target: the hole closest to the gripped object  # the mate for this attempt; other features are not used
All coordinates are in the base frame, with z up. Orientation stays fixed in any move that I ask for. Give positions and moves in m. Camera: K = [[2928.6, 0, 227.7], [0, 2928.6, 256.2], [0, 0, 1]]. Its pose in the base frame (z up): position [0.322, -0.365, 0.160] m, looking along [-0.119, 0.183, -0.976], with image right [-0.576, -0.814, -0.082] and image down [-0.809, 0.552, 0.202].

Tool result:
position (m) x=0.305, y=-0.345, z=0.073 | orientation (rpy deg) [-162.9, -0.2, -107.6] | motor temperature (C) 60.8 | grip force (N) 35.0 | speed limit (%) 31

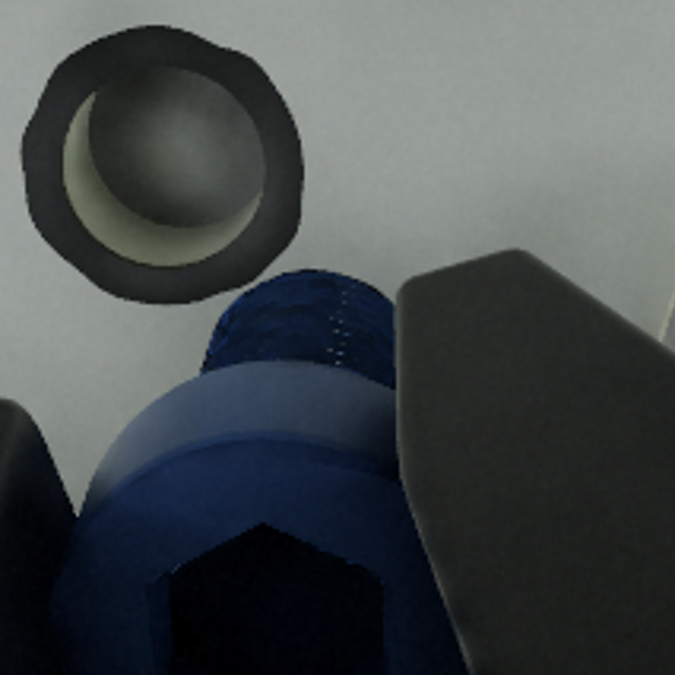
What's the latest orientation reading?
[-162.9, -0.2, -107.6]
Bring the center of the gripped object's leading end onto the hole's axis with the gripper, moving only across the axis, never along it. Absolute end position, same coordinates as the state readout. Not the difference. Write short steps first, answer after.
Now at x=0.305, y=-0.345, z=0.073
Move by x=0.008, y=0.004, z=0.000
x: 0.305 + 0.008 = 0.313
y: -0.345 + 0.004 = -0.341
z: 0.073 + 0.000 = 0.073
So: x=0.313, y=-0.341, z=0.073
